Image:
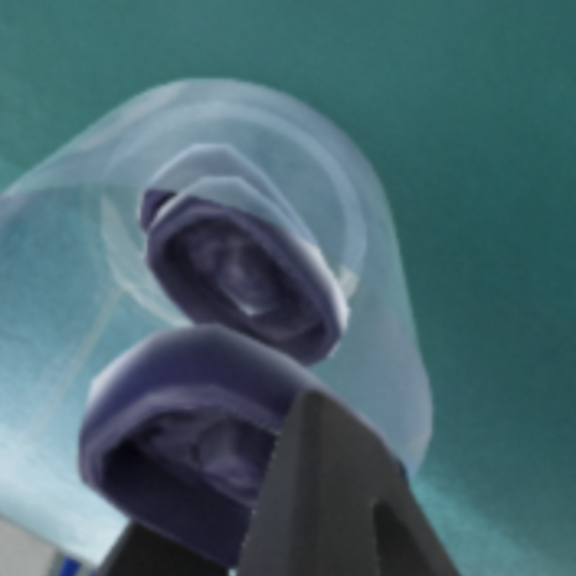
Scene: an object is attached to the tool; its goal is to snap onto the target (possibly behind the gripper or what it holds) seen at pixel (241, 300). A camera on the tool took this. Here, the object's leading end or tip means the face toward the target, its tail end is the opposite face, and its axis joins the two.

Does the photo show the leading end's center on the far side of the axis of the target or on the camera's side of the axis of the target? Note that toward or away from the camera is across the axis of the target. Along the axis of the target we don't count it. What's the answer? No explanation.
Camera's side
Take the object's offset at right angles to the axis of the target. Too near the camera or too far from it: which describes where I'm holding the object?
Too near the camera.
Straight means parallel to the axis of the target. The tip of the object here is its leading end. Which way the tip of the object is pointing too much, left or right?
It points too much to the left.
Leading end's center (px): [253, 433]
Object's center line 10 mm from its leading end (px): [252, 489]
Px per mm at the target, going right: 4.5
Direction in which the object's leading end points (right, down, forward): [0.03, -0.69, 0.72]
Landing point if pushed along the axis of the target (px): [302, 256]
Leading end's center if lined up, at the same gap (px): [179, 471]
